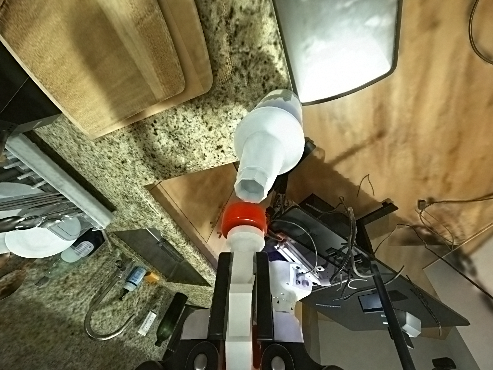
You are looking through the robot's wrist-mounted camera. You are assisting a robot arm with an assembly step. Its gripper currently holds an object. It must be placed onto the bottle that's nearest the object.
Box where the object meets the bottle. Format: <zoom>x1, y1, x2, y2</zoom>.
<zoom>100, 70, 400, 370</zoom>
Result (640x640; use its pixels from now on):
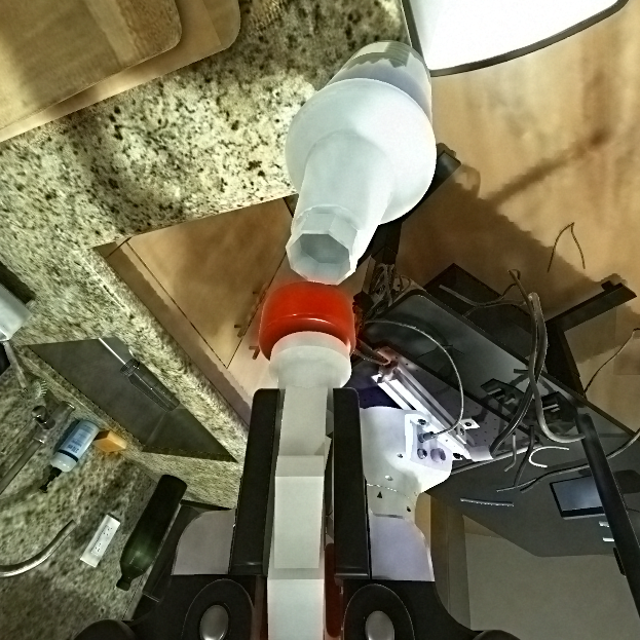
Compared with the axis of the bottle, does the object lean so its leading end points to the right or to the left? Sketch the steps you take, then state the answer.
Leading end at [307, 314]
50 mm back along its center line: [303, 463]
If it were straight, that would be at [256, 457]
The difference has a component of 45.2 px to the right
At about 3.93 px/mm, that's 45.2 / 3.93 = 11.5 mm
Its rear end leans asin(11.5 / 50) = 13° that way, so its leading end points to the left
Answer: Left
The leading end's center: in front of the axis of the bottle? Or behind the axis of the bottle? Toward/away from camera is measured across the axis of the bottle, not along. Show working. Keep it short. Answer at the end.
Leading end at [307, 314], bottle at [319, 258]
Gap along the axis ≈ 15.6 mm
Pushed straight on, it lands at [318, 285]
Its miss has a component of 25.9 px away from the viewer
Scale that way ≈ 1.87 px/mm
Offset = 25.9 / 1.87 = 13.9 mm
Answer: Behind
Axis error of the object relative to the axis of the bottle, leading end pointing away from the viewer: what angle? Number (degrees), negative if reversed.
4
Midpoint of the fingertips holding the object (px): [306, 405]
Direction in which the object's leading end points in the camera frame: [0.01, -0.60, 0.80]
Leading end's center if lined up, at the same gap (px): [309, 287]
